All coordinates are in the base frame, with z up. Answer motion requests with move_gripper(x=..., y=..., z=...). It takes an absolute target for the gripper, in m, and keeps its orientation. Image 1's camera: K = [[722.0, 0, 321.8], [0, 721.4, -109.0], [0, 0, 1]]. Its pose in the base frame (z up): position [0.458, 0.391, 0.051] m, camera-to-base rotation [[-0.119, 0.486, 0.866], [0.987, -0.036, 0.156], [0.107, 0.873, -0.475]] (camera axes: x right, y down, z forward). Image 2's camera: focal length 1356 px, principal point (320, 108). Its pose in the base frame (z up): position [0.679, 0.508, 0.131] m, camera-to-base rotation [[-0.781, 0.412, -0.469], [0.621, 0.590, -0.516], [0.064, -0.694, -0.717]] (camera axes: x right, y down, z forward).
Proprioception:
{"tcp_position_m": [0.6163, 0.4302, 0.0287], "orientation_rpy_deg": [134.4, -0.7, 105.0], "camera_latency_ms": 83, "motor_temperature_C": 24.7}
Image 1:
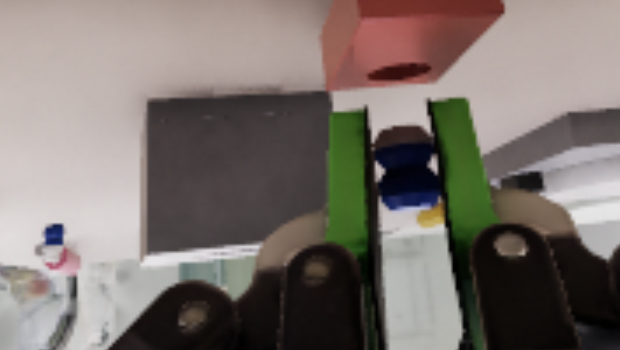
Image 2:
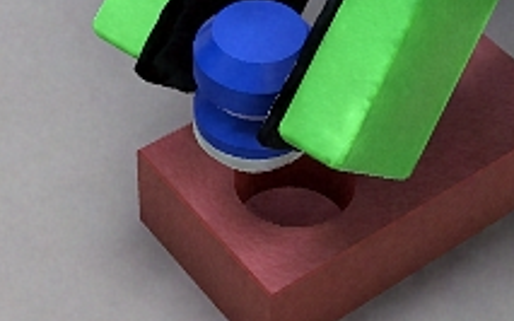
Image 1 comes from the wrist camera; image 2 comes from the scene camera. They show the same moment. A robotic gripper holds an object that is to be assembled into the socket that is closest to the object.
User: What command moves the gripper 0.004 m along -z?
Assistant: move_gripper(x=0.6163, y=0.4302, z=0.0247)
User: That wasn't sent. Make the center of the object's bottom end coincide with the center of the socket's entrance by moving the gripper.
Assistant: move_gripper(x=0.6100, y=0.4302, z=0.0180)
